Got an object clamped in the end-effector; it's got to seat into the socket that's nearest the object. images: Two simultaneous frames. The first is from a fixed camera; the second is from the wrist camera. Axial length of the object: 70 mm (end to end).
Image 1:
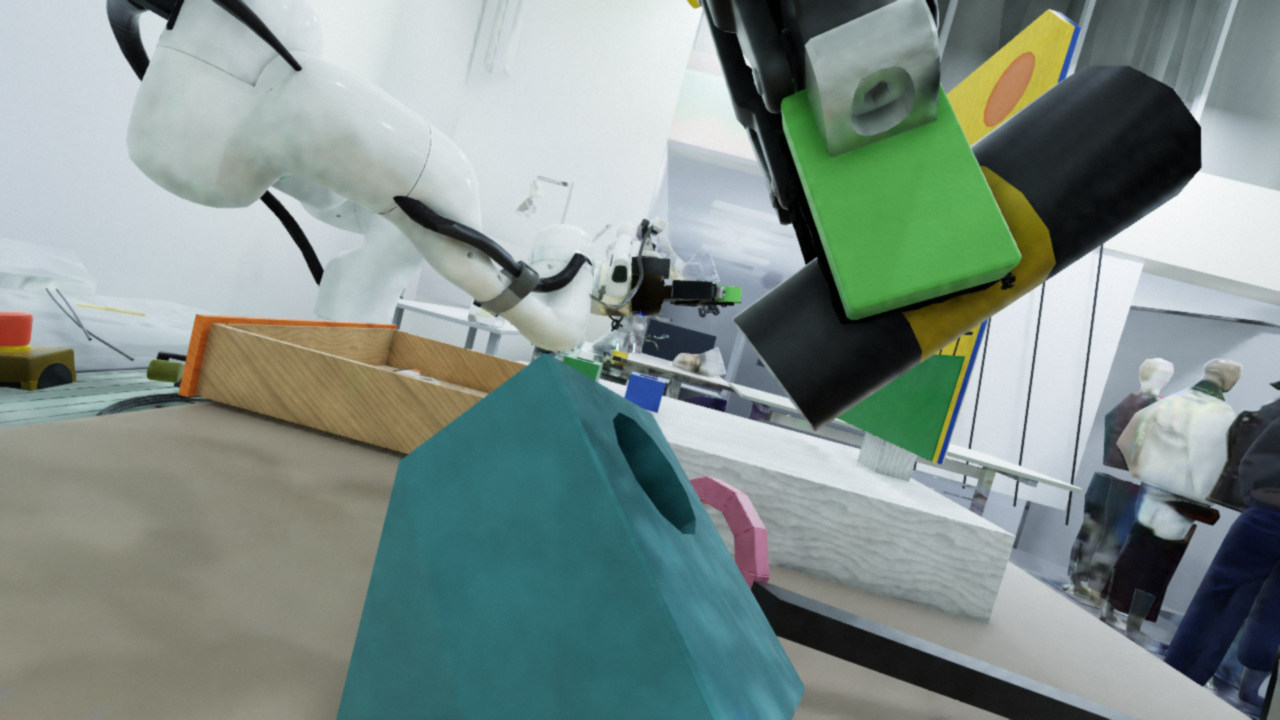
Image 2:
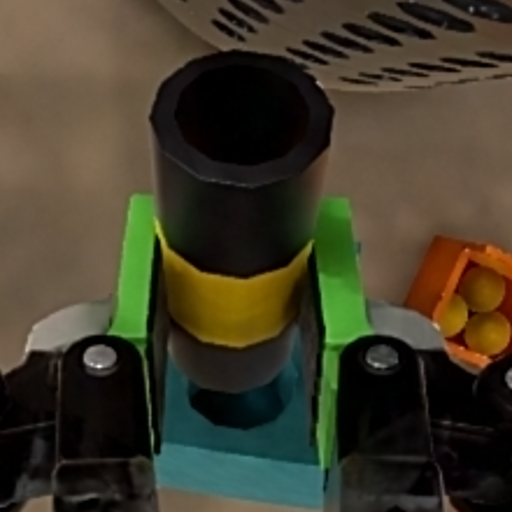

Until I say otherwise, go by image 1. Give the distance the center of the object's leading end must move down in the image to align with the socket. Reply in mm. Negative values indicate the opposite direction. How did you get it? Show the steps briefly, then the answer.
Leading end at (771, 373), socket at (655, 471)
Gap along the axis ≈ 29.1 mm
Pushed straight in, it lands at (650, 454)
Its miss has a component of 16.5 px up in the image
Scale that way ≈ 5.1 px/mm
Offset = 16.5 / 5.1 = 3.2 mm
So: 3.2
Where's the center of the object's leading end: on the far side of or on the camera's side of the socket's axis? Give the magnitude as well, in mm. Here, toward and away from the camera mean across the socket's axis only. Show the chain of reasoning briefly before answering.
Image 1: leading end at (771, 373), socket at (655, 471)
Image 2: leading end at (229, 336), socket at (239, 377)
Let g be the gap along the axis, d the offset away from image 1's camera, and s the offset downward in image 1
s ≈ -3.2 mm
In image 1 it looks 29.0 mm out along the axis: 0.97 g + 0.26 d = 29.0
In image 2 it looks -2.6 mm across the axis (right is positive): -0.97 d - 0.22 s = -2.6
Solving: g = 29.0 mm, d = 3.4 mm
So: 3.4 mm to the far side
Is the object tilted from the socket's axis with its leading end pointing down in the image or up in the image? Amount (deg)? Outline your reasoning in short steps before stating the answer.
Leading end at (771, 373)
50 mm back along its center line: (1009, 210)
If it were straight, that would be at (1010, 212)
The difference has a component of 3.1 px up in the image
At about 5.78 px/mm, that's 3.1 / 5.78 = 0.5 mm
Its rear end leans asin(0.5 / 50) = 1° that way, so its leading end points down in the image
So: 1 degree down
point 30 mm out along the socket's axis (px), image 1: (786, 384)
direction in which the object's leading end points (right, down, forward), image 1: [-0.80, 0.58, 0.17]
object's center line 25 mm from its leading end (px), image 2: (233, 275)
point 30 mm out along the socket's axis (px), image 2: (243, 318)
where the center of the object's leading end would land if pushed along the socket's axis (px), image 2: (227, 391)
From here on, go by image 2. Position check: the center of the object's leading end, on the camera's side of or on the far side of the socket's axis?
camera's side
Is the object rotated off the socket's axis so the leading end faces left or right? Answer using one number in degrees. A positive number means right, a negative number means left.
0
